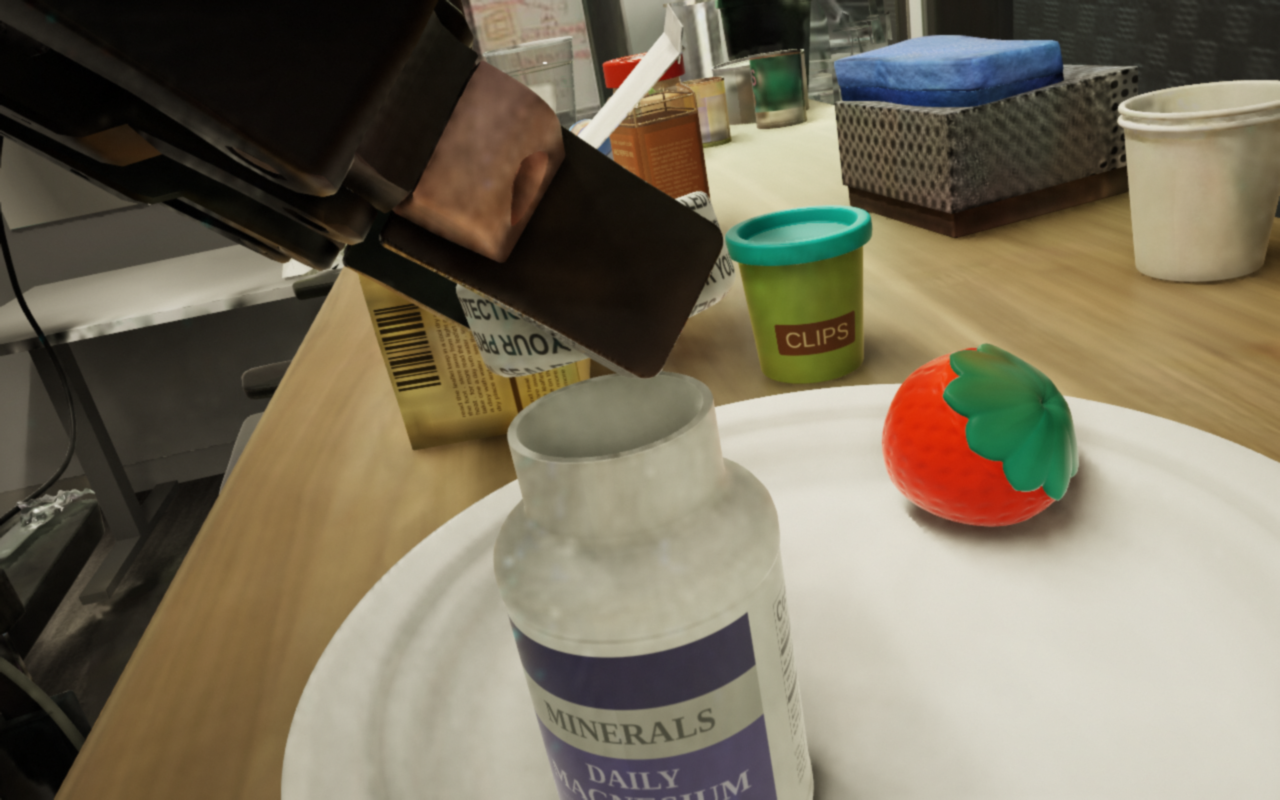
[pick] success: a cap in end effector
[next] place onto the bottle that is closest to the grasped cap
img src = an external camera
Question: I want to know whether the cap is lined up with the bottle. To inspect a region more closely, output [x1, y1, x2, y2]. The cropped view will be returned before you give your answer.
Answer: [390, 90, 850, 550]
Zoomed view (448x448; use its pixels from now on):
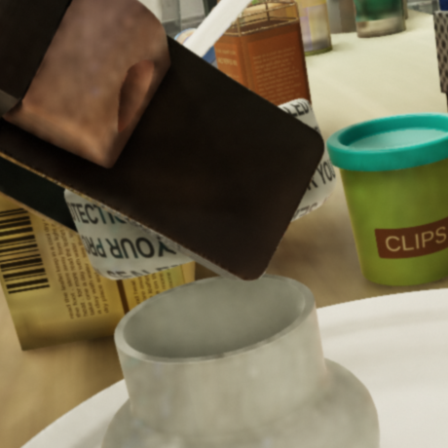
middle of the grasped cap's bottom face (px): [219, 235]
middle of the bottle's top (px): [213, 313]
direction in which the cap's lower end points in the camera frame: [0.34, 0.92, 0.19]
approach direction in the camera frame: [0.17, 0.90, 0.39]
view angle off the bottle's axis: 67°
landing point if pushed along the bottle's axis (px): [232, 304]
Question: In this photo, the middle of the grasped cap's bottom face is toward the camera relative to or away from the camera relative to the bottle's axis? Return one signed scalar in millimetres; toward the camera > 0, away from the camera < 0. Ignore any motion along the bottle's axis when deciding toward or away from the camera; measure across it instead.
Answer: -2
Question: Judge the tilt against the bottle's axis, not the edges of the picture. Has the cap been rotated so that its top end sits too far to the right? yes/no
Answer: no
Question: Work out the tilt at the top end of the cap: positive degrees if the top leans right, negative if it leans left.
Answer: -9°
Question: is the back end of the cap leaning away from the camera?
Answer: yes
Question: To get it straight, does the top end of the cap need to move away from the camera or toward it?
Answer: Toward
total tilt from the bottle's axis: 15°
